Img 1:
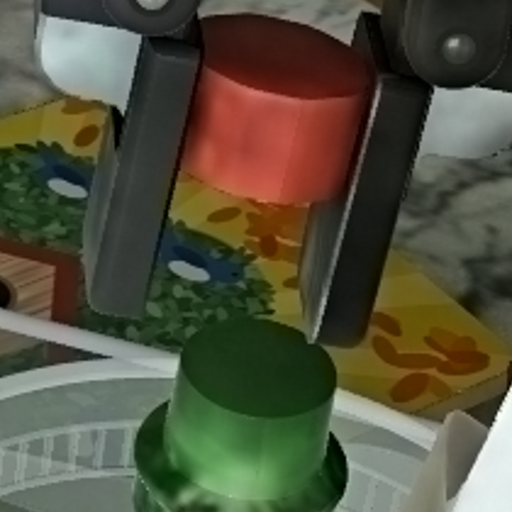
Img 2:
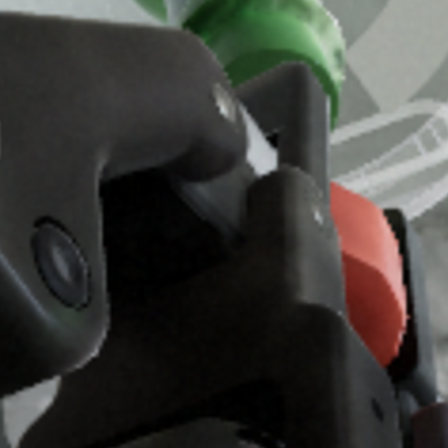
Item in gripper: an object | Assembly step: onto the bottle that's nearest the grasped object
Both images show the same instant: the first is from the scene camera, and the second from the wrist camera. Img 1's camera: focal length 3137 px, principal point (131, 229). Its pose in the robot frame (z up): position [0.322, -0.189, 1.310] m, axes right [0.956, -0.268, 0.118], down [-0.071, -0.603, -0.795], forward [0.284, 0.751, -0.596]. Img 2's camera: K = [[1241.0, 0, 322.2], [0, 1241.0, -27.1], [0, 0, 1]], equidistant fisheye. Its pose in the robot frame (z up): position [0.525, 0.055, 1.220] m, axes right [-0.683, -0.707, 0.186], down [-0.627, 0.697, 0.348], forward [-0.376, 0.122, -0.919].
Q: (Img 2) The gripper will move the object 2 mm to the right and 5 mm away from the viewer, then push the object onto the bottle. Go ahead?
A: Not yet. That move goes the wrong way. Swing the object's tail end 10° to the right and 3° away from the viewer, pivoting on its leading end. Shift the object 2 mm to the right and 5 mm toward the viewer. Then guide it straight on.
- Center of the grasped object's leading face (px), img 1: (254, 159)
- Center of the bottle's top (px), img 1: (258, 366)
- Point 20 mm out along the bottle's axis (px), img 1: (281, 242)
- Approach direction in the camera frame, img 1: [-0.12, 0.79, 0.60]
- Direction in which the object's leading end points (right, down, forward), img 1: [-0.20, 0.87, 0.46]
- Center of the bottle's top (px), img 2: (271, 112)
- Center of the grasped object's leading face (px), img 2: (304, 257)
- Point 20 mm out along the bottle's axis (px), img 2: (294, 180)
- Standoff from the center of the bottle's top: 30 mm
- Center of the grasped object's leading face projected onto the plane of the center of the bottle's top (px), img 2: (269, 146)
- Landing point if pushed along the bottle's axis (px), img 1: (221, 348)
